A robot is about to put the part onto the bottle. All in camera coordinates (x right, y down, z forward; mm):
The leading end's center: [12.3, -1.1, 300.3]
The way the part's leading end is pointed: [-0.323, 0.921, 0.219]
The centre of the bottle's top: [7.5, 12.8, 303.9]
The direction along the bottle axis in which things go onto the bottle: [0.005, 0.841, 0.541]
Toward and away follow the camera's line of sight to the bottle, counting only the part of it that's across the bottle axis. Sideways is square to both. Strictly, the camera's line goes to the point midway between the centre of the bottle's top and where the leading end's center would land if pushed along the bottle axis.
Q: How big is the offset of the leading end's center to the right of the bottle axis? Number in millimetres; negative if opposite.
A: 4.7
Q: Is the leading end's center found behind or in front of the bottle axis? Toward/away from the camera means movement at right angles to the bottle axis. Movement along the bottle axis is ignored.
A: Behind
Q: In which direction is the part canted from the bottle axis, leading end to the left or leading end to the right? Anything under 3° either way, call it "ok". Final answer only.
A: Left
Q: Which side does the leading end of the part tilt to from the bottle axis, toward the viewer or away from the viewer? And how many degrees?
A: Toward, 20°
